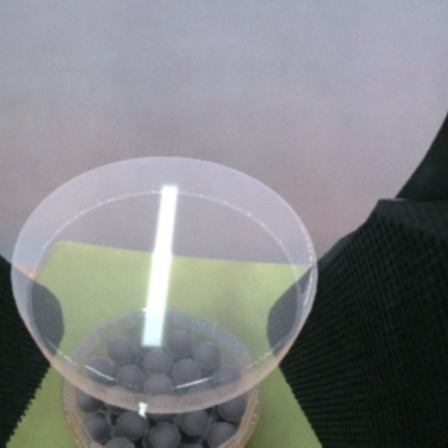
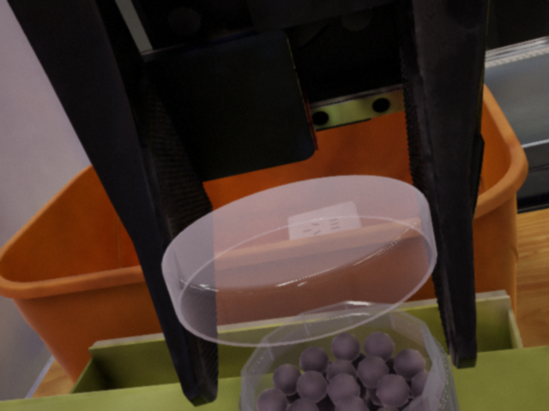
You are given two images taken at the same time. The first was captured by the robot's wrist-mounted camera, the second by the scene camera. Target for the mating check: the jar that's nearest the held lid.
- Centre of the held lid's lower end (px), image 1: (164, 277)
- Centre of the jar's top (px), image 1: (161, 379)
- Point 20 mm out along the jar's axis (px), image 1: (162, 340)
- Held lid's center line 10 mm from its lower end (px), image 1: (164, 246)
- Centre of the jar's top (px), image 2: (336, 363)
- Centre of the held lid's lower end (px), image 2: (303, 270)
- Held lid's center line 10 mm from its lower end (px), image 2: (292, 230)
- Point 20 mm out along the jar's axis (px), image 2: (317, 301)
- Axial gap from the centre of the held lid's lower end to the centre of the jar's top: 34 mm
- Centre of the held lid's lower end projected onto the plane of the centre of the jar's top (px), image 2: (337, 382)
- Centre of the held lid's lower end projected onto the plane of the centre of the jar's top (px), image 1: (161, 357)

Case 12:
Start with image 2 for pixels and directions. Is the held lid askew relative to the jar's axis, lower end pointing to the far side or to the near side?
Near side

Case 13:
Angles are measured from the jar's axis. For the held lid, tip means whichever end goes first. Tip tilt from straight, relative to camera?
5.9° toward the camera.

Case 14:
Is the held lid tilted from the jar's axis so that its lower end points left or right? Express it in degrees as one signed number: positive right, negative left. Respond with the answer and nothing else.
-2.3

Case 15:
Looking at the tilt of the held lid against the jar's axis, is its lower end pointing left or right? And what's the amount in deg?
2.3° left

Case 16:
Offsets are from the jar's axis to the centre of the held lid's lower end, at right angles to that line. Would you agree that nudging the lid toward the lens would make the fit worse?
Yes
